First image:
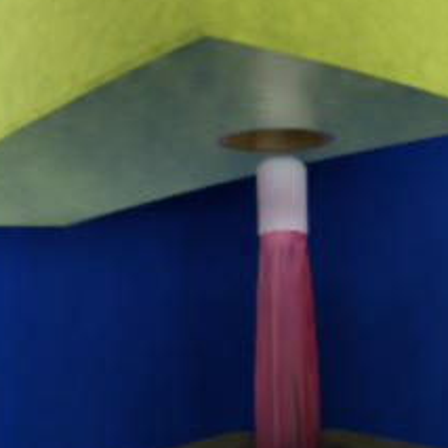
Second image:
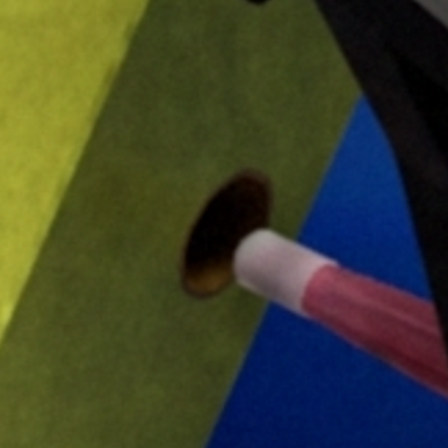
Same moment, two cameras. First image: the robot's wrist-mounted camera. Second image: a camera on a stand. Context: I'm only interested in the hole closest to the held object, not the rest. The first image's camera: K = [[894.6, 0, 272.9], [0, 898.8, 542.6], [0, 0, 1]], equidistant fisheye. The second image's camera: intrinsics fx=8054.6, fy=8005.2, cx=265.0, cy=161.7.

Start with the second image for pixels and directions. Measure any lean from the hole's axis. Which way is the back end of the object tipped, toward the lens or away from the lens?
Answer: Toward the lens
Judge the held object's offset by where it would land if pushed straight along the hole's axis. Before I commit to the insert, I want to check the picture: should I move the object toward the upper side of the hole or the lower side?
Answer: Move it toward the upper side in the picture.
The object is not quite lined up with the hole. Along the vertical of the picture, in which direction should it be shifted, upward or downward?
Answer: Upward
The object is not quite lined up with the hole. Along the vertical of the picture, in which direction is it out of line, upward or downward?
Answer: Downward
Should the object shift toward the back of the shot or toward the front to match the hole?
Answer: Toward the front
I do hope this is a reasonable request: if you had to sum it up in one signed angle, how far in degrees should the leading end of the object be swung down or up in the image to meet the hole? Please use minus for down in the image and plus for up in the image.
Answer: +2°
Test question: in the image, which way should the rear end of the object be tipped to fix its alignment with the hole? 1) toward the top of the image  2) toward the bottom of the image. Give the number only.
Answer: 2
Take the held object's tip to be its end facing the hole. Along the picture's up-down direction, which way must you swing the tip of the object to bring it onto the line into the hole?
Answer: Upward
